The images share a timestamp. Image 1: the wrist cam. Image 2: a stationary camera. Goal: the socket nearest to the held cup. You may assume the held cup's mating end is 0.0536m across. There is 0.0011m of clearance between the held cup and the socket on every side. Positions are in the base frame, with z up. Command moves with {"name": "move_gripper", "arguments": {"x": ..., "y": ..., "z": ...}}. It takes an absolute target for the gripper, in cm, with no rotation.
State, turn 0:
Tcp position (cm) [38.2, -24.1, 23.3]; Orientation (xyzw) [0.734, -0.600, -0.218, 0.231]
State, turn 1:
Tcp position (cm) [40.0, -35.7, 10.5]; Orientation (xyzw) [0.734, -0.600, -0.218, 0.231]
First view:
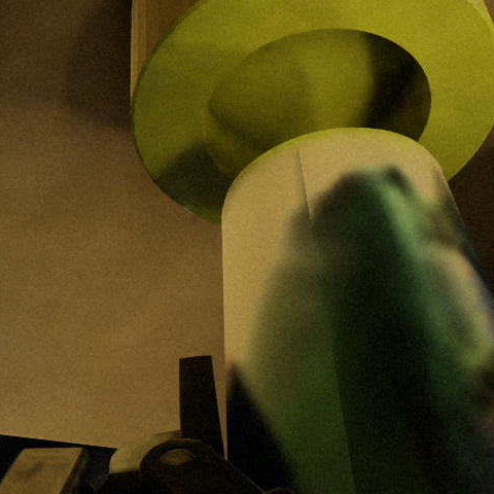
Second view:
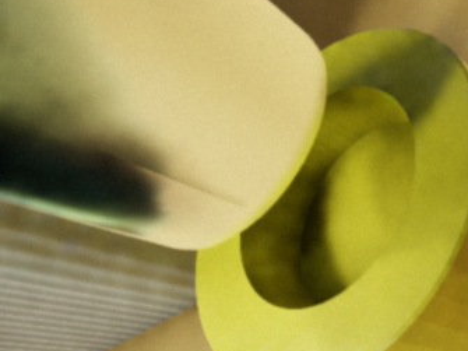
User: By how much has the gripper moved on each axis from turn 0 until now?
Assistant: [1.8, -11.6, -12.8]
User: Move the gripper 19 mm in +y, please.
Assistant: {"name": "move_gripper", "arguments": {"x": 40.0, "y": -33.8, "z": 10.5}}
